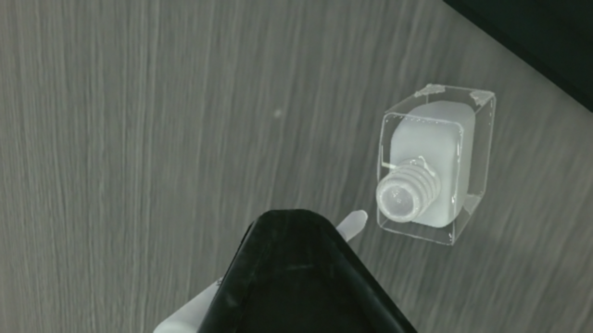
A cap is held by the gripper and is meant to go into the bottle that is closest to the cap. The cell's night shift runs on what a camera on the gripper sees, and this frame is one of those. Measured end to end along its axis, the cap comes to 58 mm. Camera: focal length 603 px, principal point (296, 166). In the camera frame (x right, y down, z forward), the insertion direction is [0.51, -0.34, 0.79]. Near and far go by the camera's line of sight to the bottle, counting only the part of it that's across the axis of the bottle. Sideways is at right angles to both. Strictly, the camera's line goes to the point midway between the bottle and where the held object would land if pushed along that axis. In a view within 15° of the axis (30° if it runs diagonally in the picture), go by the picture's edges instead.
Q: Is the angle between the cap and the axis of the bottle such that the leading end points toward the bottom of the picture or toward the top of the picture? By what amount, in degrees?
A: 1° down
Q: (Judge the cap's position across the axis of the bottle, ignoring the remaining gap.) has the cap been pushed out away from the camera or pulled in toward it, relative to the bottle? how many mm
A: pushed out away from the camera, 4.0 mm
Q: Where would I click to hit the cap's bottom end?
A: (363, 215)
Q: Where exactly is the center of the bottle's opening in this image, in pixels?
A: (397, 202)
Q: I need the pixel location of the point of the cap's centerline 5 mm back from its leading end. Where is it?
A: (353, 224)
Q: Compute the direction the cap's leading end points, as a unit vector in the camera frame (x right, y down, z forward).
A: [0.52, -0.32, 0.79]
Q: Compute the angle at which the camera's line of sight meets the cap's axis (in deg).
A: 35
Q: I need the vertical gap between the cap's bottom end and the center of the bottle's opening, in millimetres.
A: 7.0
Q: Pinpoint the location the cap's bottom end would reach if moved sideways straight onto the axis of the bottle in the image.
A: (384, 214)
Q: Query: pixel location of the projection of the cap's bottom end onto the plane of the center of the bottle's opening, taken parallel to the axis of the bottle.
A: (376, 202)
